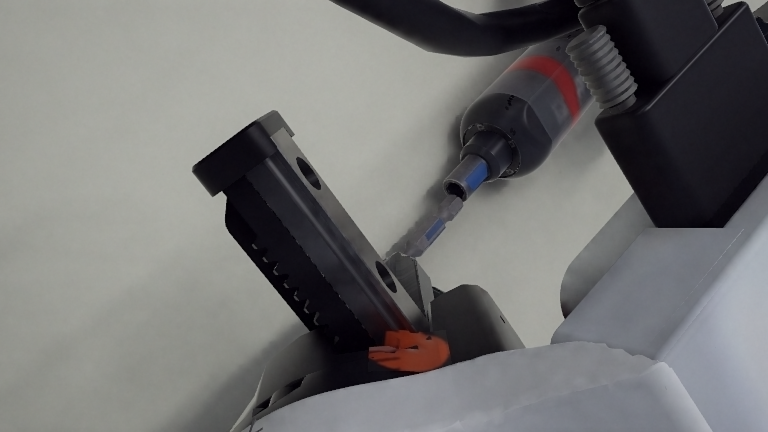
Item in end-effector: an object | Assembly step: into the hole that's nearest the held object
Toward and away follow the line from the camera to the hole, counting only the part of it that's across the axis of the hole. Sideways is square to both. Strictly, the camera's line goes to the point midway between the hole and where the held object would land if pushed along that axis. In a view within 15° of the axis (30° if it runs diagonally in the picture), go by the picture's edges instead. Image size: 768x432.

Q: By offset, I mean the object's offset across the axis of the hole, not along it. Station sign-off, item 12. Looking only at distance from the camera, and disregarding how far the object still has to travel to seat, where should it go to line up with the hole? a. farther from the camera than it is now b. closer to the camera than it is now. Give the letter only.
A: b
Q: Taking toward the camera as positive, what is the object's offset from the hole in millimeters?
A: -2 mm
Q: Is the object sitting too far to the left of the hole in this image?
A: No
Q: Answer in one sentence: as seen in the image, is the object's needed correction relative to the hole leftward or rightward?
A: Its needed correction is leftward.
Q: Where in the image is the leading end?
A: [456, 200]
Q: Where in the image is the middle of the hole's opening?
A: [454, 191]
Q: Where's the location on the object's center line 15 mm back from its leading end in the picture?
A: [432, 228]
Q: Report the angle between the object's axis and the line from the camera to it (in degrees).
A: 53.1 degrees
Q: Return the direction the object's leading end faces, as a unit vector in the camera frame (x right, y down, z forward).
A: [0.60, -0.61, 0.52]
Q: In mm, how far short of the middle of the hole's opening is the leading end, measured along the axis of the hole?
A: 2 mm
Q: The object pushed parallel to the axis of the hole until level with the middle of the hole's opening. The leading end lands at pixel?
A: [458, 198]
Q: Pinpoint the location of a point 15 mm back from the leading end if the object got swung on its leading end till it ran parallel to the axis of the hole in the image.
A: [432, 228]
